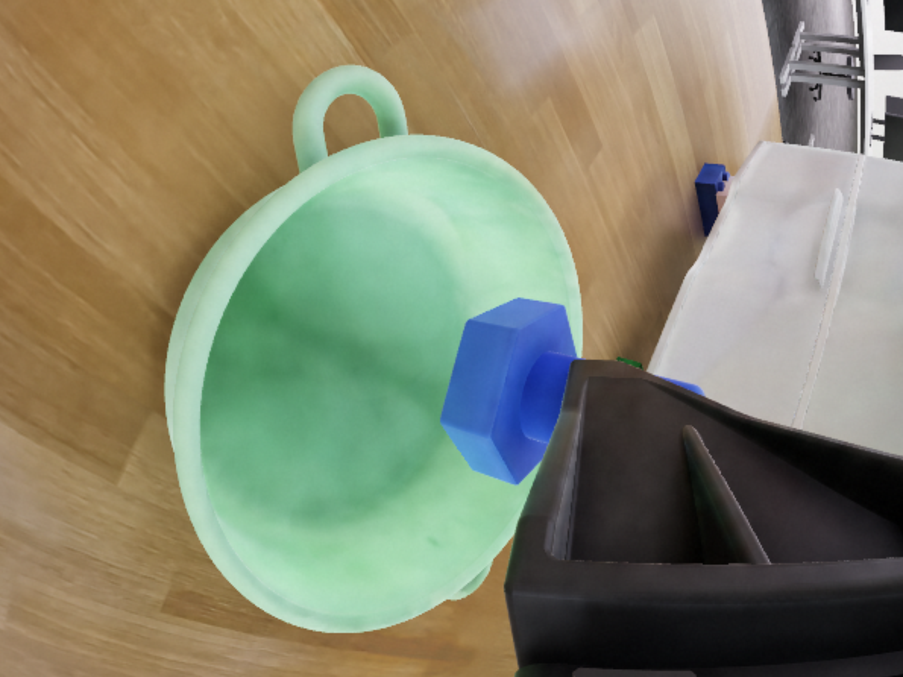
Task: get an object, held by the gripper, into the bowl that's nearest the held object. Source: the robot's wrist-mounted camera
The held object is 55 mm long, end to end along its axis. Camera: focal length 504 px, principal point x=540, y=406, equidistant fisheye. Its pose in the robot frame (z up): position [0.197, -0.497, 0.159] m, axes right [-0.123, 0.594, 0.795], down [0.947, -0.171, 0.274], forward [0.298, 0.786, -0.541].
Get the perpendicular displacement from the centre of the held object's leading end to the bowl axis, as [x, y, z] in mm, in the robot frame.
[12.0, -2.4, 0.0]

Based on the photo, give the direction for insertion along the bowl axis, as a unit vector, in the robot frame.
[0.00, 0.00, -1.00]

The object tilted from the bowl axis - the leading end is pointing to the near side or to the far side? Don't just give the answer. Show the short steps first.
If it were straight, the object would be seen about 51° from end-on
It's seen about 61° from end-on
Its rear end leans 61 - 51 = 10° to the far side, so its leading end points to the near side
Answer: Near side

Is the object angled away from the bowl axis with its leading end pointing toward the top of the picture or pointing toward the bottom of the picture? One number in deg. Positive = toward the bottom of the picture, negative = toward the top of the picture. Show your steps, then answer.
Leading end at x=494, y=383
10 mm back along its center line: x=526, y=391
If it were straight, that would be at x=522, y=392
The difference has a component of 2.7 px toward the top of the picture
At about 3.84 px/mm, that's 2.7 / 3.84 = 0.7 mm
Its rear end leans asin(0.7 / 10) = 4° that way, so its leading end points toward the bottom of the picture
Answer: 4

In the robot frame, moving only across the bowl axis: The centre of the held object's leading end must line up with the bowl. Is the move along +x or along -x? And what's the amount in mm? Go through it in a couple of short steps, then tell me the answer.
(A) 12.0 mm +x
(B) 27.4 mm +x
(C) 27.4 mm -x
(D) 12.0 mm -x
Move toward the bottom of the picture ≈ 12.0 mm, along [0.92, -0.39, 0.00]
Move to the far side ≈ 2.5 mm, along [0.39, 0.92, 0.00]
x: 12.0 × 0.92 + 2.5 × 0.39 = 12.0 mm
Answer: A

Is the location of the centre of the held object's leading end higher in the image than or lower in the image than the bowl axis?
Higher

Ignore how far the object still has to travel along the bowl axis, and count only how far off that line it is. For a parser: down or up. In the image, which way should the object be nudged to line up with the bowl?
down

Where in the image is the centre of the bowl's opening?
x=439, y=408

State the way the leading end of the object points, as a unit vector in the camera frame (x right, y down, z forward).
[-0.88, -0.24, 0.40]

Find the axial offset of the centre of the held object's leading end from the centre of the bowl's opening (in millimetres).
18.3 mm

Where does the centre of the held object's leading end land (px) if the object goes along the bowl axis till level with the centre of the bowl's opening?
x=447, y=367

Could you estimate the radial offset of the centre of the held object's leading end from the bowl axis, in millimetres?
12.3 mm
